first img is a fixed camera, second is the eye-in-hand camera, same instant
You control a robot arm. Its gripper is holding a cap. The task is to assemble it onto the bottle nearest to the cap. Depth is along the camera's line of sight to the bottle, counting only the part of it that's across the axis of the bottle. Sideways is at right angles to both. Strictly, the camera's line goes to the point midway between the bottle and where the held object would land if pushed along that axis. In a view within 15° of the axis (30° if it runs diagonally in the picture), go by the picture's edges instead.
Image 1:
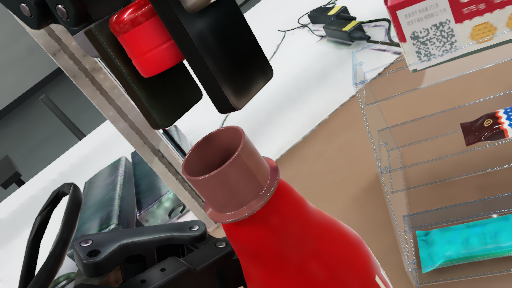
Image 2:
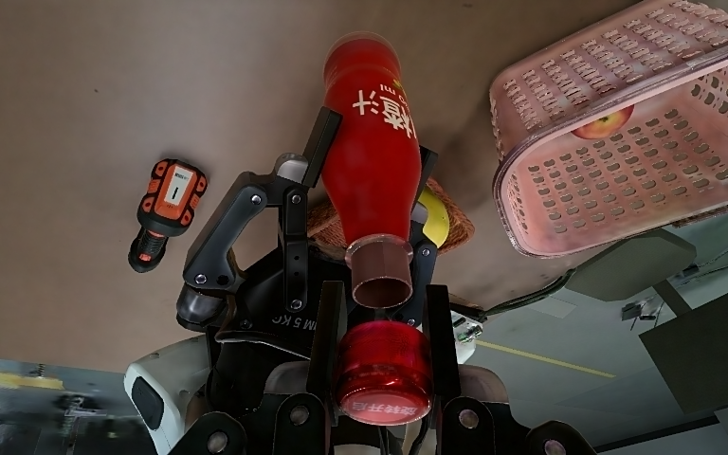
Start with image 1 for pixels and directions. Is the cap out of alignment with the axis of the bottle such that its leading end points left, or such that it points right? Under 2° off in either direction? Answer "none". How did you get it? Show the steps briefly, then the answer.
Leading end at (182, 52)
10 mm back along its center line: (163, 23)
If it were straight, that would be at (162, 24)
The difference has a component of 1.9 px right
At about 3.4 px/mm, that's 1.9 / 3.4 = 0.6 mm
Its tail end leans asin(0.6 / 10) = 3° that way, so its leading end points left
Answer: left
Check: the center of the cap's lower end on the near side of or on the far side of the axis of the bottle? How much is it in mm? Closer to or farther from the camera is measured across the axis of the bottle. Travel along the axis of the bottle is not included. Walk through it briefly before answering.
Image 1: leading end at (182, 52), bottle at (212, 150)
Image 2: leading end at (384, 346), bottle at (382, 293)
Let g be the gap along the axis, d the offset away from image 1's camera, and s the offset to the right in image 1
s ≈ 10.7 mm
In image 1 it looks 29.2 mm out along the axis: 0.88 g + 0.48 d - 0.02 s = 29.2
In image 2 it looks 16.2 mm out along the axis: 0.86 g - 0.33 d - 0.39 s = 16.2
Solving: g = 27.7 mm, d = 10.5 mm
Answer: 10.5 mm to the far side
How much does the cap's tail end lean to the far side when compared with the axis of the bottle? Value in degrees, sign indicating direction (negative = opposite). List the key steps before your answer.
If it were straight, the cap would be seen about 73° from end-on
It's seen about 82° from end-on
Its tail end leans 82 - 73 = 9° to the far side, so its leading end points to the near side
Answer: 9
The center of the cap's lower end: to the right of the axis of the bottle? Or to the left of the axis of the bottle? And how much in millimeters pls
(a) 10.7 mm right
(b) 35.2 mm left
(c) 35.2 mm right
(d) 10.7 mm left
a
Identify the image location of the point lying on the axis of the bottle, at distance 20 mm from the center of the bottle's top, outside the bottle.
(175, 103)
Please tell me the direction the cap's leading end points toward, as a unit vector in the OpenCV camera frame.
[0.49, 0.79, 0.38]
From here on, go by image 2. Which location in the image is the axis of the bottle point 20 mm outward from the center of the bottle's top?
(387, 342)
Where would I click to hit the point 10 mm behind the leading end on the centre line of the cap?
(384, 376)
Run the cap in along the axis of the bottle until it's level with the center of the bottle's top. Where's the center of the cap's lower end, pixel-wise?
(377, 272)
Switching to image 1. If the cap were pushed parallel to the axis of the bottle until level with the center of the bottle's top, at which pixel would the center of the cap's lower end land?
(229, 119)
